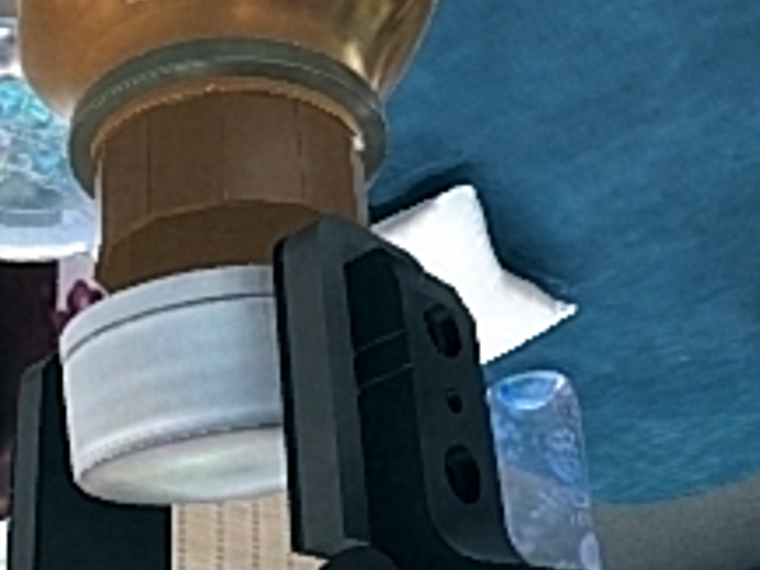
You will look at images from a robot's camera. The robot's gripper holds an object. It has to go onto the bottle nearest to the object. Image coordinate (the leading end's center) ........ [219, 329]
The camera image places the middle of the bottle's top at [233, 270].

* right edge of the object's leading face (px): [375, 308]
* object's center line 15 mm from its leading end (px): [234, 441]
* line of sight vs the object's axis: 70°
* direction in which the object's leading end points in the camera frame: [-0.11, -0.88, 0.47]
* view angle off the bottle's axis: 62°
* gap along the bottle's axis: 4.6 mm
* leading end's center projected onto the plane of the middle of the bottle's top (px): [218, 297]

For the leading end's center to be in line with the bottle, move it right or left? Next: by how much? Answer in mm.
right, 2.0 mm

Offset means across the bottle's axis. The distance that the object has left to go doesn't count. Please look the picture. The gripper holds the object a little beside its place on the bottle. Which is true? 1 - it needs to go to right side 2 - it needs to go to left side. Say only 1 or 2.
1

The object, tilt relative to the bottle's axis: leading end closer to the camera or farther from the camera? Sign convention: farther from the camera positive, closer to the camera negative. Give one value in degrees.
-5

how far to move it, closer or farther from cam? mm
closer, 7.3 mm

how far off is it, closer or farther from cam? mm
farther, 7.3 mm
